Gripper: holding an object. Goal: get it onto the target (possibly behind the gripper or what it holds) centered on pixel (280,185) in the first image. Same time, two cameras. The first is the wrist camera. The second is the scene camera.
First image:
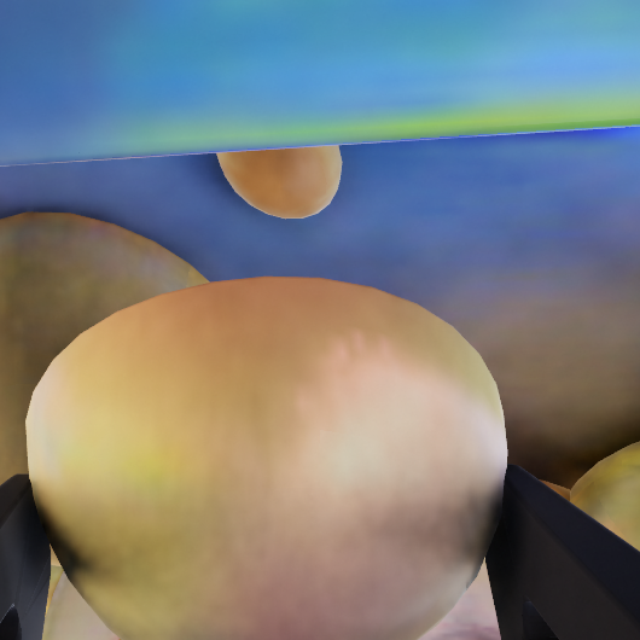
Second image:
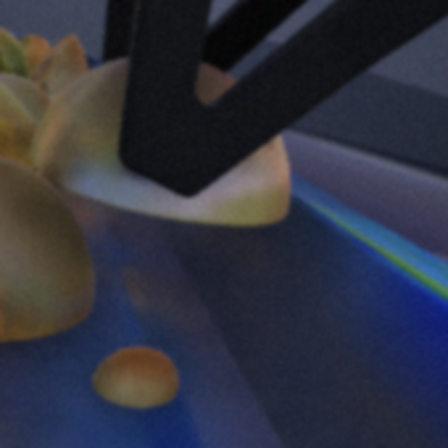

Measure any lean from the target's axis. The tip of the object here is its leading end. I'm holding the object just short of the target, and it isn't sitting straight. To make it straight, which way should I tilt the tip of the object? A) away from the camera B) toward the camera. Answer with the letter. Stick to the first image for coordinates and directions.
A

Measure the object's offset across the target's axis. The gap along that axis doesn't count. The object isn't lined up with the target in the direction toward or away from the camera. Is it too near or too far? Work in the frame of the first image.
Too far

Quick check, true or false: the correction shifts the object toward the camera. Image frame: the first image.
True

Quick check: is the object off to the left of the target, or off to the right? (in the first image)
It's off to the left.

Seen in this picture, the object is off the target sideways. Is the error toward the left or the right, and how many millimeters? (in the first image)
Toward the left, 4.3 mm
